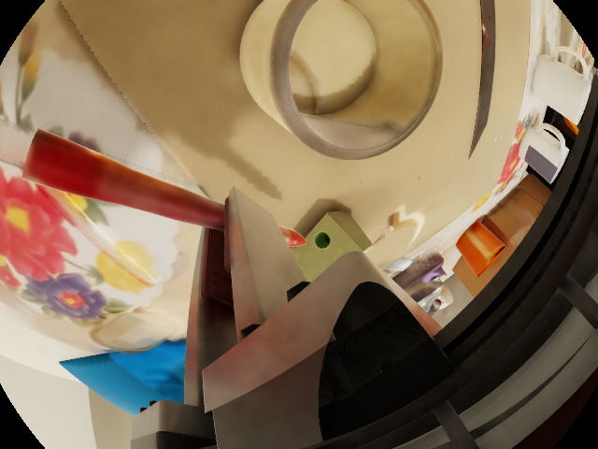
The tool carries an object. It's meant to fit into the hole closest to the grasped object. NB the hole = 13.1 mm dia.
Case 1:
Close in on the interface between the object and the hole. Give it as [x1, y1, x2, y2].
[250, 200, 350, 300]
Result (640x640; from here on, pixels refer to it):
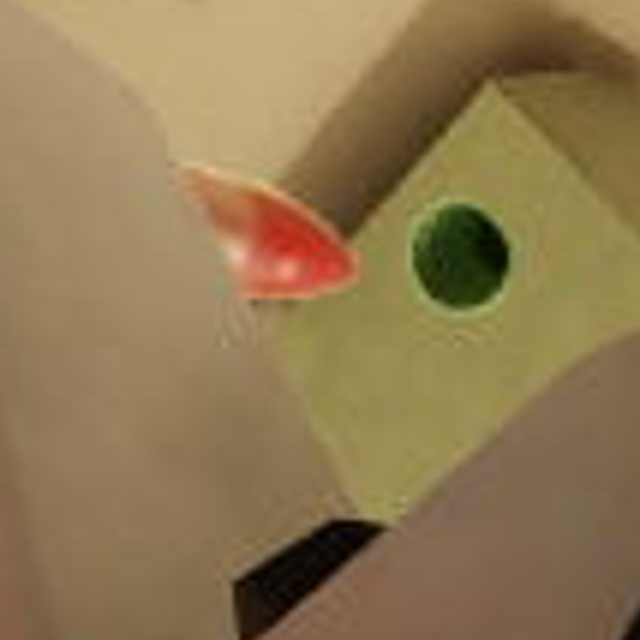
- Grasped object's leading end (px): (340, 268)
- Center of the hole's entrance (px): (459, 257)
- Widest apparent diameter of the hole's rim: 107 px
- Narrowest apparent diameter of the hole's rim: 95 px
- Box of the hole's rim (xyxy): [412, 204, 508, 309]
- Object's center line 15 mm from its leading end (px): (277, 249)
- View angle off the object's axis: 25°
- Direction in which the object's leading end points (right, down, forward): [0.43, 0.19, 0.89]
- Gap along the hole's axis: 32.0 mm
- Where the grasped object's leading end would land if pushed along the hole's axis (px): (464, 230)
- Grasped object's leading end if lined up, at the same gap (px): (335, 299)
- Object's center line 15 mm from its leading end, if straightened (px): (266, 290)
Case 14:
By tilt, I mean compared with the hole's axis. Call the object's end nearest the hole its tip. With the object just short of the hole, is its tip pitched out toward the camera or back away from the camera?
Back away from the camera
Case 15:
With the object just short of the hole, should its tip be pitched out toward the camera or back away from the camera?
Out toward the camera
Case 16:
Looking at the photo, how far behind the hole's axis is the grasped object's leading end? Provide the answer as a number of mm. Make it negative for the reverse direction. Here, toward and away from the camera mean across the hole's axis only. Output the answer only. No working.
-1.8
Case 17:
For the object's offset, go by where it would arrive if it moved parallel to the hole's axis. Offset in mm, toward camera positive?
1.8 mm
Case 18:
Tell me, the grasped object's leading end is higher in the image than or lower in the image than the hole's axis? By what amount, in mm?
Higher, 3.0 mm
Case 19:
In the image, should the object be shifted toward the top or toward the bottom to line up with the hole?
Toward the bottom
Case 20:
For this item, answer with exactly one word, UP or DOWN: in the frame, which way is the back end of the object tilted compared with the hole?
UP
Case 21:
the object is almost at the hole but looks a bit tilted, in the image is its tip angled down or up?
its tip is angled down.
